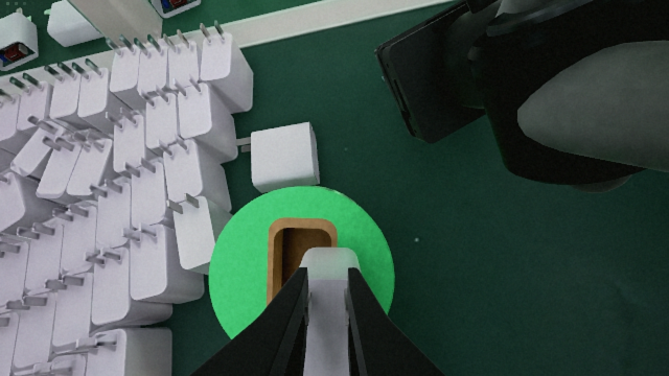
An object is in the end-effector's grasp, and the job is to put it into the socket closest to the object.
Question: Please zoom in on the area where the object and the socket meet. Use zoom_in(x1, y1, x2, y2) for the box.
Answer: zoom_in(210, 106, 480, 376)
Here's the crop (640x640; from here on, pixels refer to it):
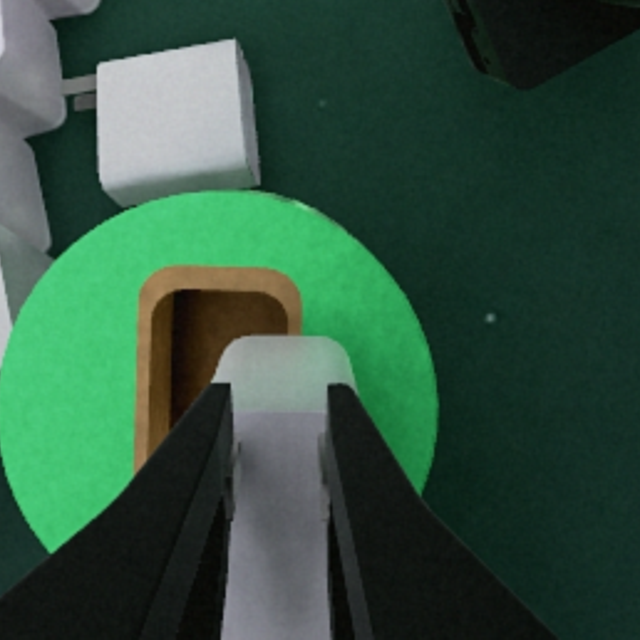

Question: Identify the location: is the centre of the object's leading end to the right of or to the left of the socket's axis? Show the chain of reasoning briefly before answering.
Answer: Leading end at (284, 455), socket at (216, 412)
Gap along the axis ≈ 8.7 mm
Pushed straight in, it lands at (285, 442)
Its miss has a component of 72.4 px right
Scale that way ≈ 4.57 px/mm
Offset = 72.4 / 4.57 = 15.8 mm
Answer: right

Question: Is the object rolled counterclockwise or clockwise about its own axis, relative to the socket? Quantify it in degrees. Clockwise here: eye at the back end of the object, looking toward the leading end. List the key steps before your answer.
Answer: Across its leading end, its midline runs from (219, 455) to (349, 456)
Matched to the socket, that would run from (219, 453) to (349, 457)
So it's rolled about 1° counterclockwise
Answer: counterclockwise, 1 deg

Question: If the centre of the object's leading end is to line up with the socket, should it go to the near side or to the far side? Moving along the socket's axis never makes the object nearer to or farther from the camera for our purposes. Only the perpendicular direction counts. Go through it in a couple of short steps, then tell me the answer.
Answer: Leading end at (284, 455), socket at (216, 412)
Gap along the axis ≈ 8.7 mm
Pushed straight in, it lands at (285, 442)
Its miss has a component of 17.9 px to the far side
Scale that way ≈ 4.53 px/mm
Offset = 17.9 / 4.53 = 4.0 mm
Answer: near side

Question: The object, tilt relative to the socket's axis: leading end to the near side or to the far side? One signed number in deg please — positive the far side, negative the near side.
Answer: -2

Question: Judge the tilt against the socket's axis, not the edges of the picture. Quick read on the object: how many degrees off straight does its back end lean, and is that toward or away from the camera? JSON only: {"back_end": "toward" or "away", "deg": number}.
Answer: {"back_end": "away", "deg": 2}
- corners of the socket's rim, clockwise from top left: (151, 287), (289, 292), (281, 535), (145, 531)
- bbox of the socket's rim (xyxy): [145, 287, 289, 535]
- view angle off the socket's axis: 17 deg
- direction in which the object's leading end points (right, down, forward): [0.00, -0.04, 1.00]
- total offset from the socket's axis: 16.4 mm
